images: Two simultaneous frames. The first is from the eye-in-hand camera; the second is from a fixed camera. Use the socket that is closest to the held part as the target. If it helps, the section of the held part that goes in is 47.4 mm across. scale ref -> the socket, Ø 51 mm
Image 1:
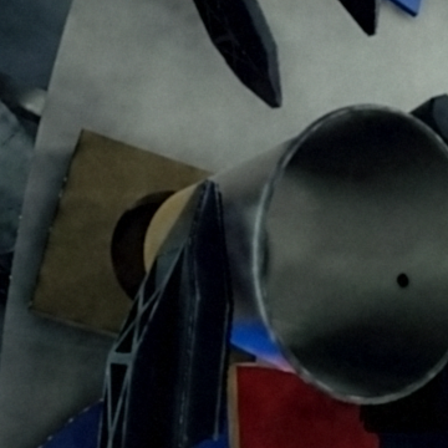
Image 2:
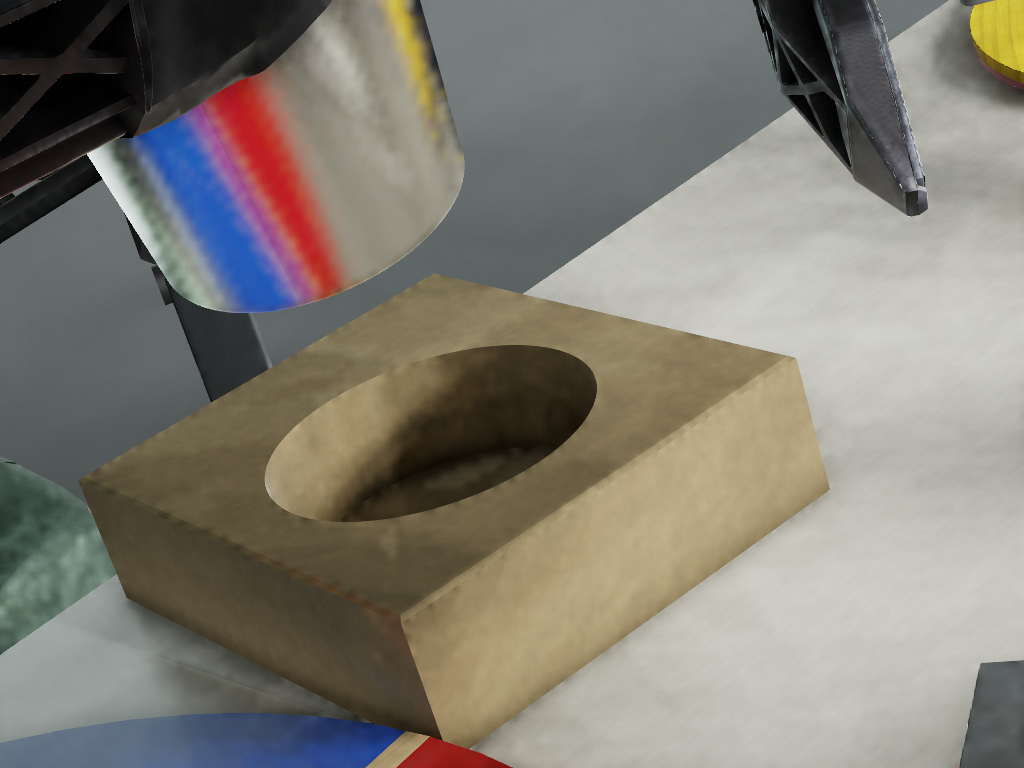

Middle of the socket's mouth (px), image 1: x=176, y=254
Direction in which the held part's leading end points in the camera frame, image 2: [0.31, 0.75, 0.59]
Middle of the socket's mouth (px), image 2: x=429, y=428
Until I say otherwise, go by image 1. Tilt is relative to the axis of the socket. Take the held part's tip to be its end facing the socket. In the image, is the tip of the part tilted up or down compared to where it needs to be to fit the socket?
up
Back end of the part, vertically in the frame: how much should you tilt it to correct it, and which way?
10°, up
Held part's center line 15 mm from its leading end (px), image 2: x=275, y=126
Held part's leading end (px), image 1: x=209, y=253
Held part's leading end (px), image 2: x=315, y=214
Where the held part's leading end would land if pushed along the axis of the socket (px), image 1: x=175, y=271
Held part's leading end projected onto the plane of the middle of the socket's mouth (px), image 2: x=397, y=452
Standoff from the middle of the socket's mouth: 38.5 mm
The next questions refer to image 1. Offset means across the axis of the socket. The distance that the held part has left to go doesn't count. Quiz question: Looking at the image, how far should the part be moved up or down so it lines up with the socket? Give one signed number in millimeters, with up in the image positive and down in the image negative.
+7.0 mm
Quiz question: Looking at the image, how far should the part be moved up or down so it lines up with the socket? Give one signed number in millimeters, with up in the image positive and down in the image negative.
+7.0 mm
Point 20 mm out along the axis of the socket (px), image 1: x=192, y=243
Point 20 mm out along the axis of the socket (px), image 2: x=389, y=308
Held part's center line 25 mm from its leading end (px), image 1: x=247, y=254
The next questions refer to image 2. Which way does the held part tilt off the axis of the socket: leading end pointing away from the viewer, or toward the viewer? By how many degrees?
12° away
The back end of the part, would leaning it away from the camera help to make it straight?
Yes
